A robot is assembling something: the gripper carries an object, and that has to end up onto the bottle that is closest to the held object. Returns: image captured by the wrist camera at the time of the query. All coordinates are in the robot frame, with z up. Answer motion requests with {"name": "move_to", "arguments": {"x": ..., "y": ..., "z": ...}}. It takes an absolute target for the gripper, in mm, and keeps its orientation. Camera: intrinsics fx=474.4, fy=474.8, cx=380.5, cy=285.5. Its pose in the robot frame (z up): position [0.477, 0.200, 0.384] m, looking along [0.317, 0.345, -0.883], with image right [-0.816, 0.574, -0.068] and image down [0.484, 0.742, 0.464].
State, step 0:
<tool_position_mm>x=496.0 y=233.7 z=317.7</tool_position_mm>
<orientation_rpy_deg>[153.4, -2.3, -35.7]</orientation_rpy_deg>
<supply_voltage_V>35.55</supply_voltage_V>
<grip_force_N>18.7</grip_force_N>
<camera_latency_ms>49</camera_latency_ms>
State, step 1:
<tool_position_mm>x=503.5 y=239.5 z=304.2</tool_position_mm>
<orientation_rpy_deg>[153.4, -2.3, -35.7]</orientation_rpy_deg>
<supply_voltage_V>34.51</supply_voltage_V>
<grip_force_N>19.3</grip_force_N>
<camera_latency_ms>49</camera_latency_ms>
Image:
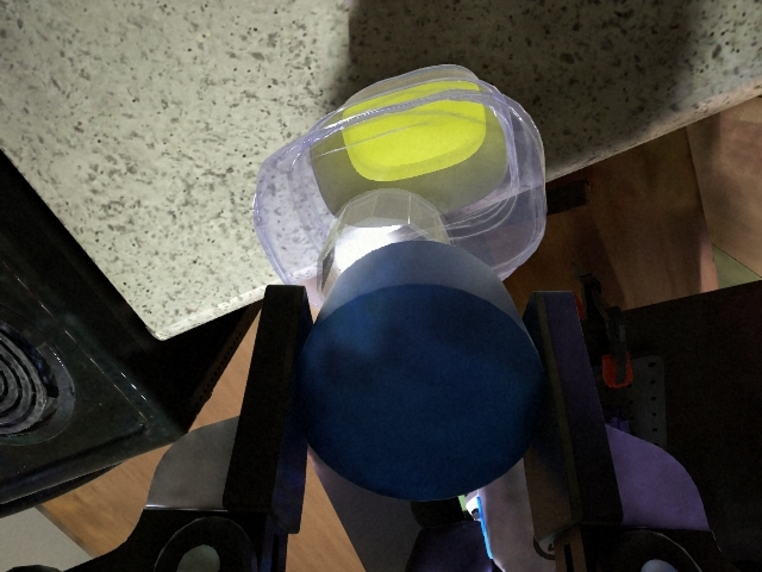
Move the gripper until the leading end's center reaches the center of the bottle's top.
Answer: {"name": "move_to", "arguments": {"x": 510.4, "y": 234.6, "z": 281.5}}
